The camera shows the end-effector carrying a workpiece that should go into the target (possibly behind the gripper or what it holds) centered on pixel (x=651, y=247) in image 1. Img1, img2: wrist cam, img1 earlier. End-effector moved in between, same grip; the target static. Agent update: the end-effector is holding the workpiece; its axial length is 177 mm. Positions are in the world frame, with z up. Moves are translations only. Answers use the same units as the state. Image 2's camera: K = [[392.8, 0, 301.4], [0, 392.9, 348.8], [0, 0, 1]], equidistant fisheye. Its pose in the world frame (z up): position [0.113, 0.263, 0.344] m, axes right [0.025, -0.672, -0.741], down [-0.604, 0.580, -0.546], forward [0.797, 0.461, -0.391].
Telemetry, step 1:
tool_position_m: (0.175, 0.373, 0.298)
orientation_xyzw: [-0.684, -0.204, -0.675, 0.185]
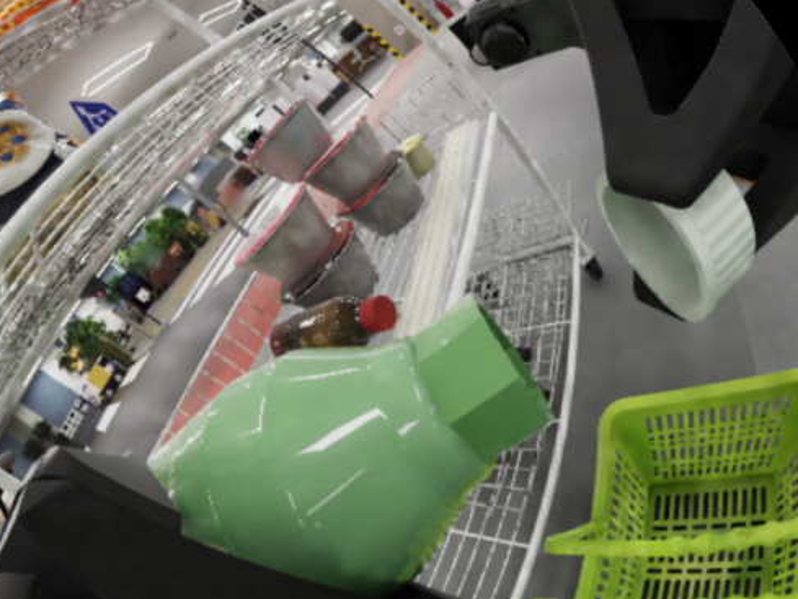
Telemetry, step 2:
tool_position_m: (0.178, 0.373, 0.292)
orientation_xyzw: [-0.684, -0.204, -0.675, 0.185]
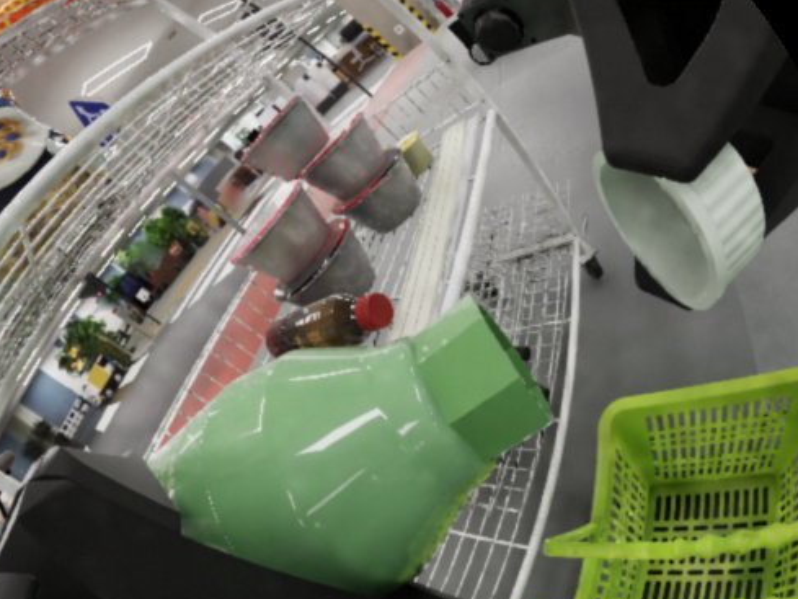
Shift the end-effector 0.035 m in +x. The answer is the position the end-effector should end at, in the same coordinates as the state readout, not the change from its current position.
(0.213, 0.373, 0.292)
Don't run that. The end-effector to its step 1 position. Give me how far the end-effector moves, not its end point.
(-0.003, 0.000, 0.006)
